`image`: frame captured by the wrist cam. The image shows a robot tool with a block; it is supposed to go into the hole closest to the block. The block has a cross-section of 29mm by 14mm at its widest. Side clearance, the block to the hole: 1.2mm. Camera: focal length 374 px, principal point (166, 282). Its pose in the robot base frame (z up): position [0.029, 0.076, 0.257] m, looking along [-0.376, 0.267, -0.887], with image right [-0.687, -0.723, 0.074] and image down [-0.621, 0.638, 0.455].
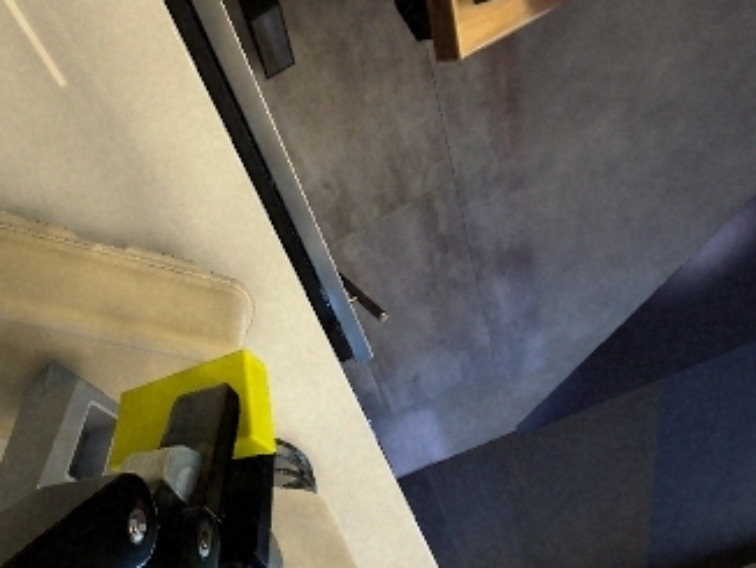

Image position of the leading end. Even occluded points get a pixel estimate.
(127, 434)
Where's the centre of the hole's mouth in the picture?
(94, 444)
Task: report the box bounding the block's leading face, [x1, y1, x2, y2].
[107, 392, 143, 479]
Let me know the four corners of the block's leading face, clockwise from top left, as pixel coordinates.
(120, 392), (143, 404), (135, 479), (107, 469)
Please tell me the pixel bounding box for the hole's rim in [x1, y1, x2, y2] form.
[66, 403, 117, 490]
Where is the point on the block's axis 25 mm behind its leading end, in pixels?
(176, 420)
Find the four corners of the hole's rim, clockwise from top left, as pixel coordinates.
(90, 403), (117, 419), (98, 490), (66, 474)
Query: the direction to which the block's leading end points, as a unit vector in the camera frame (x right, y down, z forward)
[-0.75, 0.40, 0.52]
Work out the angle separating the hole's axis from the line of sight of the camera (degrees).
37 degrees
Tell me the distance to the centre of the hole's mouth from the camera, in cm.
18.0 cm
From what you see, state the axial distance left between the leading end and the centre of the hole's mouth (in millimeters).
26.5 mm
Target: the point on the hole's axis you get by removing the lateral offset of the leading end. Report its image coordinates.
(134, 430)
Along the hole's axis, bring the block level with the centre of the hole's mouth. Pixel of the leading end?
(87, 447)
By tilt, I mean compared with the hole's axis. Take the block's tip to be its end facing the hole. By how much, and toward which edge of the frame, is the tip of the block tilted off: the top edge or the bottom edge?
3° toward the top edge
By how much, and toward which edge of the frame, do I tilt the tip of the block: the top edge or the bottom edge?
3° toward the bottom edge
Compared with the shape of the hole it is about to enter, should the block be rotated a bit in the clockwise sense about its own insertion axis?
Yes
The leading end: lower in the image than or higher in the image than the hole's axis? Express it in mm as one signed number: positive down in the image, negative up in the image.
0.3
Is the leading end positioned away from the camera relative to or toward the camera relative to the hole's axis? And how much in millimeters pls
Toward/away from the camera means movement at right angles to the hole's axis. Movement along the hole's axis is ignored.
Toward, 4.2 mm
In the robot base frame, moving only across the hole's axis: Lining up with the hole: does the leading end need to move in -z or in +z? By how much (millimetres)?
-z, 2.7 mm
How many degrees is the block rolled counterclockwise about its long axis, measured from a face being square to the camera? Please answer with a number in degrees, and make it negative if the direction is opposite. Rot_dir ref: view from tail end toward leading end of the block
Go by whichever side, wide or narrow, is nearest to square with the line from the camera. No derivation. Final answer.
-29
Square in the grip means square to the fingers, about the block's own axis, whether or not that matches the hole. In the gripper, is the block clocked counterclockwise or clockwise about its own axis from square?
Counterclockwise
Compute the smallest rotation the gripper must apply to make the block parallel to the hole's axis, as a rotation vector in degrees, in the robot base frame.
[0, 1, 4]
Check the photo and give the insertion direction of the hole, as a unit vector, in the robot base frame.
[0.00, 0.94, -0.34]
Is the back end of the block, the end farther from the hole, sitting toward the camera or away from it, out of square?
Away from it
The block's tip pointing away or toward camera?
toward
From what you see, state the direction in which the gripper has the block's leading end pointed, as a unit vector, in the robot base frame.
[0.07, 0.94, -0.33]
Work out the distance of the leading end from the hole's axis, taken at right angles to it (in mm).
4.2 mm
